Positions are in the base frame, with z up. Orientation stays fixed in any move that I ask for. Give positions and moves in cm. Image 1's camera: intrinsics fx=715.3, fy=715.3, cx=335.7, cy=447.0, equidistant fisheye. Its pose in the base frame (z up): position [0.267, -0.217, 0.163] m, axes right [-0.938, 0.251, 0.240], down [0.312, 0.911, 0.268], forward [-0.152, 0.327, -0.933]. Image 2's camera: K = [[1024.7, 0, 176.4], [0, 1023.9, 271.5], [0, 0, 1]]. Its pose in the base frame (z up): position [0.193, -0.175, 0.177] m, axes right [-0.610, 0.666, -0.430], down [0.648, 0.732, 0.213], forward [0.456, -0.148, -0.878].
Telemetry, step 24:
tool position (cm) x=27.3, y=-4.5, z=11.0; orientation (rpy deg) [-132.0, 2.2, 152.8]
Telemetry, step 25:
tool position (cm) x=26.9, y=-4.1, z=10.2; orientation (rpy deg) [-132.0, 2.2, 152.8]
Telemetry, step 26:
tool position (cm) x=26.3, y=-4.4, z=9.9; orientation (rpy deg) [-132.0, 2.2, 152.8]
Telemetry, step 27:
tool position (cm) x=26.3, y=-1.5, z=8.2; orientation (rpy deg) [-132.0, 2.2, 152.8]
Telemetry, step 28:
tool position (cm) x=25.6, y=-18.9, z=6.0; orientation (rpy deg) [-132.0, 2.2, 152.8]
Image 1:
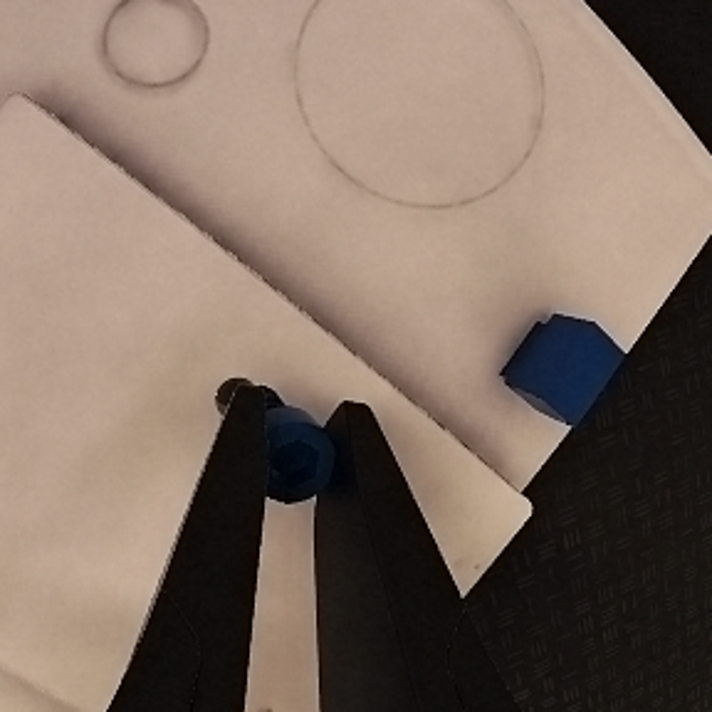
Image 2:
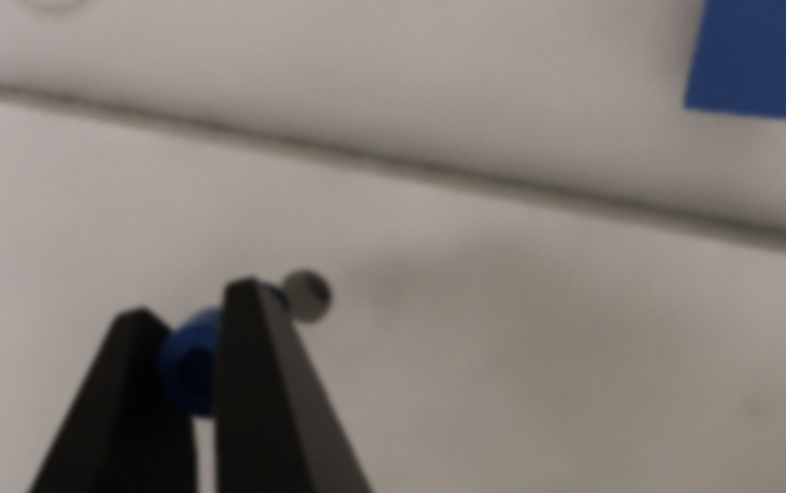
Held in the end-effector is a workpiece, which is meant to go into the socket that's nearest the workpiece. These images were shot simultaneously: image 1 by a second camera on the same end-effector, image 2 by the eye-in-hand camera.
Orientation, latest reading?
[-132.0, 2.2, 152.8]
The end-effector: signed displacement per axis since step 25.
x=-1.3, y=-14.8, z=-4.2
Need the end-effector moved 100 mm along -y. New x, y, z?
x=25.6, y=-28.9, z=6.0
